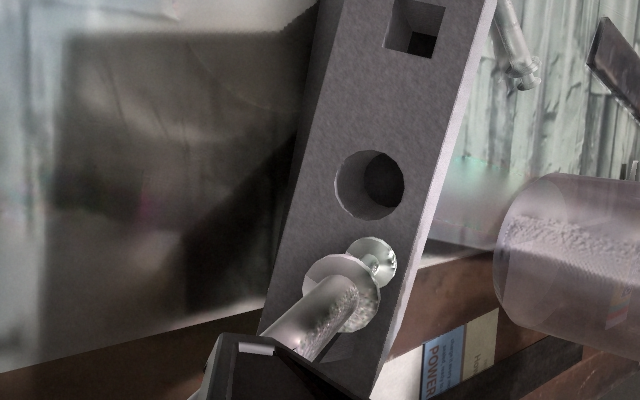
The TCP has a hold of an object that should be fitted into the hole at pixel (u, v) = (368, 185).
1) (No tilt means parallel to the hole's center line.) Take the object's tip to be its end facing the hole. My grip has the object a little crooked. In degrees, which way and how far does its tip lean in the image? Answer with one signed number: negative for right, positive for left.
-6°
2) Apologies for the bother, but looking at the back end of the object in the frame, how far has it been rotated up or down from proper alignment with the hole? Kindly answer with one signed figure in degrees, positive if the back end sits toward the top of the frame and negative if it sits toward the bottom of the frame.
-7°
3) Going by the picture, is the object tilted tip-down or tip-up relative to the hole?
tip-up
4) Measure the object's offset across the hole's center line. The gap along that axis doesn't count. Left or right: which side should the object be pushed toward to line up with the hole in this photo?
left
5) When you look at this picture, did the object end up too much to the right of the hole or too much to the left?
right
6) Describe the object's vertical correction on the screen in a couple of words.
Move it up
